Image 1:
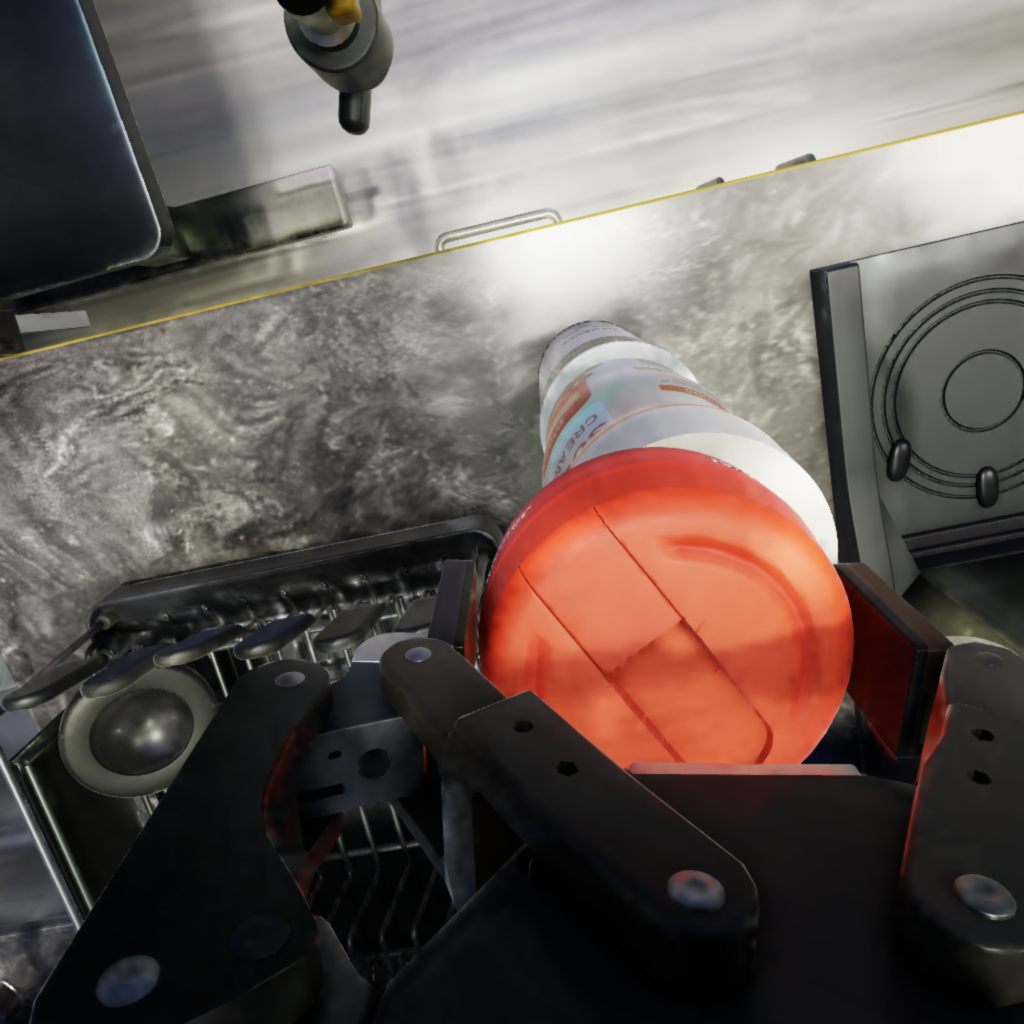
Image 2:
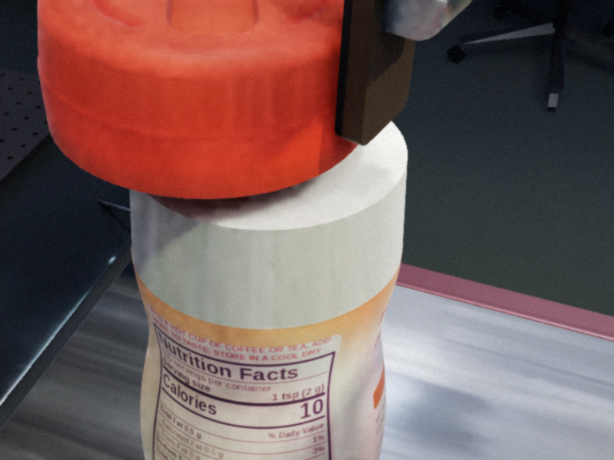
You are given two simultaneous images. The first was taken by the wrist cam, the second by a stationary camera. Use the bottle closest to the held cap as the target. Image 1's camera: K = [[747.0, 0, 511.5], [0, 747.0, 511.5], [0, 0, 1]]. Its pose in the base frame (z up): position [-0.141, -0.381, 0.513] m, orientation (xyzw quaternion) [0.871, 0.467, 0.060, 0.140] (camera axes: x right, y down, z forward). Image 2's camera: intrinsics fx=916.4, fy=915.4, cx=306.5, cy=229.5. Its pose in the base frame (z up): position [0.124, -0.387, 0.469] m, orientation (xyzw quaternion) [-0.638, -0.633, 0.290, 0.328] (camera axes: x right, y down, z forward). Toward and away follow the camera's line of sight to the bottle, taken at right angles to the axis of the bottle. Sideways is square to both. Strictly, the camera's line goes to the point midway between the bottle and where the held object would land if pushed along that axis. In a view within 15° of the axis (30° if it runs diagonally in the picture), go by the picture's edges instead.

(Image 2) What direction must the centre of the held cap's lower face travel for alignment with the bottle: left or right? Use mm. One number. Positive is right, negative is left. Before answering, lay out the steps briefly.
Leading end at (211, 109), bottle at (269, 146)
Gap along the axis ≈ 8.1 mm
Pushed straight on, it lands at (212, 138)
Its miss has a component of 57.2 px left
Scale that way ≈ 4.12 px/mm
Offset = 57.2 / 4.12 = 13.9 mm
Answer: 13.9
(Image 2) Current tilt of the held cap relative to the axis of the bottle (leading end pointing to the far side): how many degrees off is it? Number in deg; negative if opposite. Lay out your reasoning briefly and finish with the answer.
If it were straight, the held cap would be seen about 59° from end-on
It's seen about 58° from end-on
Its back end leans 59 - 58 = 1° to the near side, so its leading end points to the far side
Answer: 1
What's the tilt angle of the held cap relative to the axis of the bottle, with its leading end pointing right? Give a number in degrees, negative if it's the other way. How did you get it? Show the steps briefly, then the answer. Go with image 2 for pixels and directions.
Leading end at (211, 109)
20 mm back along its center line: (211, 33)
If it were straight, that would be at (209, 32)
The difference has a component of 1.3 px right
At about 4.47 px/mm, that's 1.3 / 4.47 = 0.3 mm
Its back end leans asin(0.3 / 20) = 1° that way, so its leading end points left
Answer: -1
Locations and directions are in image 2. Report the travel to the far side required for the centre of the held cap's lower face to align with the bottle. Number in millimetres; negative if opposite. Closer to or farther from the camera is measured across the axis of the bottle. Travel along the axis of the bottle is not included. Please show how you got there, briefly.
Image 2: leading end at (211, 109), bottle at (269, 146)
Image 1: leading end at (643, 607), bottle at (696, 573)
Let g be the gap along the axis, d the offset away from image 2's camera, and s the offset to the right in image 2
s ≈ -13.9 mm
In image 2 it looks 8.4 mm out along the axis: 0.84 g + 0.54 d + 0.02 s = 8.4
In image 1 it looks 1.4 mm out along the axis: 0.42 g - 0.9 d - 0.08 s = 1.4
Solving: g = 8.1 mm, d = 3.5 mm
Answer: -3.5
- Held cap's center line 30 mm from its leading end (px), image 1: (669, 674)
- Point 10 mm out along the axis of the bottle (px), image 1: (705, 589)
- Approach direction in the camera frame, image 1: [0.03, -0.30, 0.95]
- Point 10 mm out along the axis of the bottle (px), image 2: (270, 110)
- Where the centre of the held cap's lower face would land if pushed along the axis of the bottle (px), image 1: (638, 592)
